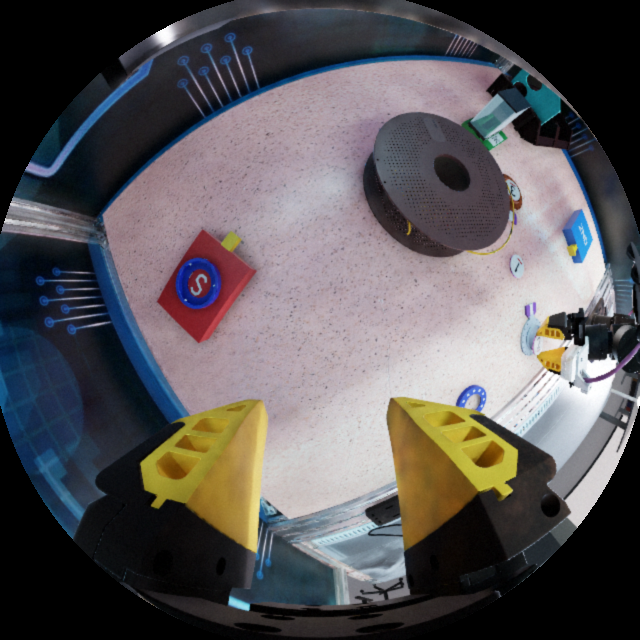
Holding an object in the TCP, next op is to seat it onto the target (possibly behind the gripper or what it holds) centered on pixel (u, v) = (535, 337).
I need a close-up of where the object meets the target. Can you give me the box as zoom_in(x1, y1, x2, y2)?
zoom_in(470, 290, 570, 390)
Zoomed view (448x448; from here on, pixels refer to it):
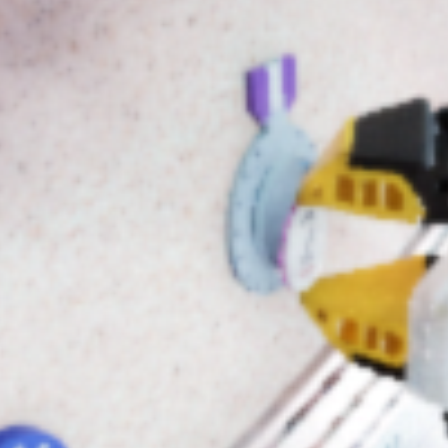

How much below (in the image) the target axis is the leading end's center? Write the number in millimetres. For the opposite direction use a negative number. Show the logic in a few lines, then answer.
Leading end at (301, 241), target at (293, 213)
Gap along the axis ≈ 5.1 mm
Pushed straight on, it lands at (292, 239)
Its miss has a component of 25.2 px toward the bottom of the picture
Scale that way ≈ 2.45 px/mm
Offset = 25.2 / 2.45 = 10.3 mm
So: +10.3

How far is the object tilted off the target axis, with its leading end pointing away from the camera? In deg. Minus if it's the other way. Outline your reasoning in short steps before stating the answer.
If it were straight, the object would be seen about 57° from end-on
It's seen about 62° from end-on
Its tail end leans 62 - 57 = 5° further from the camera, so its leading end points nearer to the camera
So: -5

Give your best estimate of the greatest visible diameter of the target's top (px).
116 px

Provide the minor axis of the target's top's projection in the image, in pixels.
57 px

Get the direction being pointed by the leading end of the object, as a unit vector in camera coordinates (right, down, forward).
[-0.11, -0.08, 0.99]
